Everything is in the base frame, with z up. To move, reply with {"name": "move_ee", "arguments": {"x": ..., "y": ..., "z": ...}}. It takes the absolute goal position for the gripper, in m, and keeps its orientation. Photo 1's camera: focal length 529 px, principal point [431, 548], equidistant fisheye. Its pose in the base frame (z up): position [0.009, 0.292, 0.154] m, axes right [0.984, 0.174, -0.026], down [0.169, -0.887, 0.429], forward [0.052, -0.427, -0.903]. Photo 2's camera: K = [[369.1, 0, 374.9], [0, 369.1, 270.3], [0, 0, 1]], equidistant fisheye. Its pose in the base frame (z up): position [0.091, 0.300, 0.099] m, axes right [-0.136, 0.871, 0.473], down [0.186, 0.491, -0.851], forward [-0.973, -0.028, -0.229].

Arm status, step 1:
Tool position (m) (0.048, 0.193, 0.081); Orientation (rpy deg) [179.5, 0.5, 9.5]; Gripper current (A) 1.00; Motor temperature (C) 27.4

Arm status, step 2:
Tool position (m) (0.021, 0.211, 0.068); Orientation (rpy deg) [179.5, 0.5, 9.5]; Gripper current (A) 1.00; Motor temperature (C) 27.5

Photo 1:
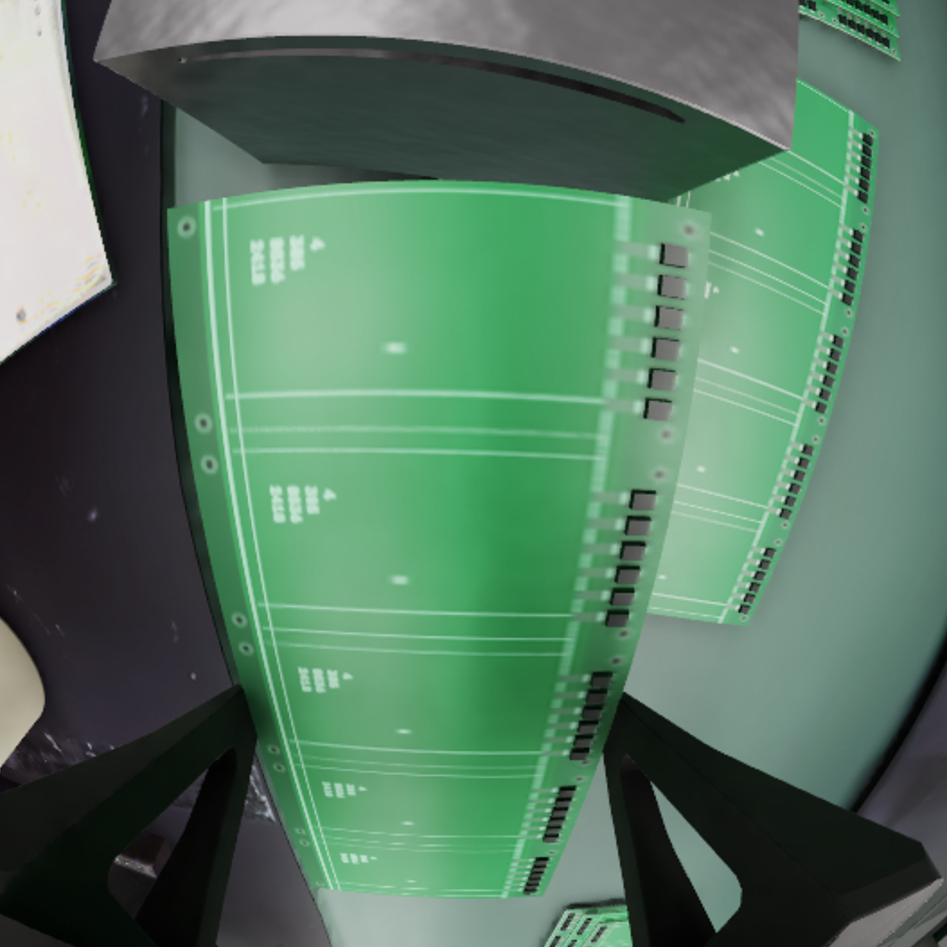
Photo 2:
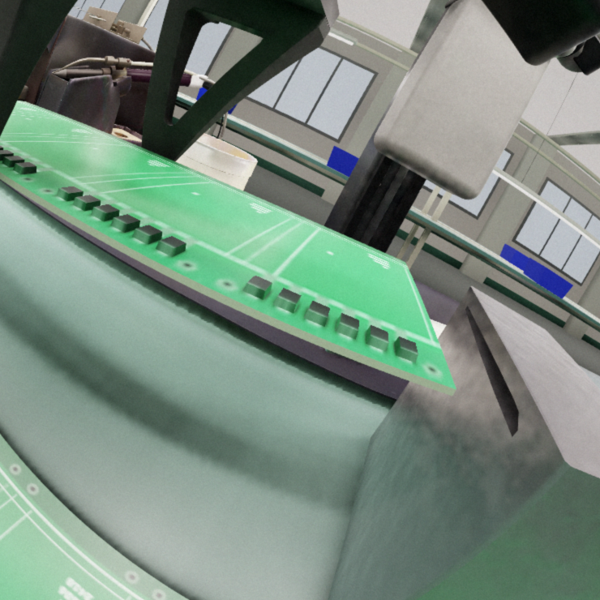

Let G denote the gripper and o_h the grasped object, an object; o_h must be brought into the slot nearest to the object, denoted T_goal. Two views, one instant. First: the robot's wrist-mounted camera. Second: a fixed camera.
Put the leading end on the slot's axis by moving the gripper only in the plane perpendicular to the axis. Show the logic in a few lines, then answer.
Now at (0.021, 0.211, 0.068)
Move by (-0.006, 0.000, -0.004)
x: 0.021 - 0.006 = 0.015
y: 0.211 + 0.000 = 0.211
z: 0.068 - 0.004 = 0.064
Final answer: {"name": "move_ee", "arguments": {"x": 0.015, "y": 0.211, "z": 0.064}}

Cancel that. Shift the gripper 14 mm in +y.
{"name": "move_ee", "arguments": {"x": 0.021, "y": 0.225, "z": 0.068}}
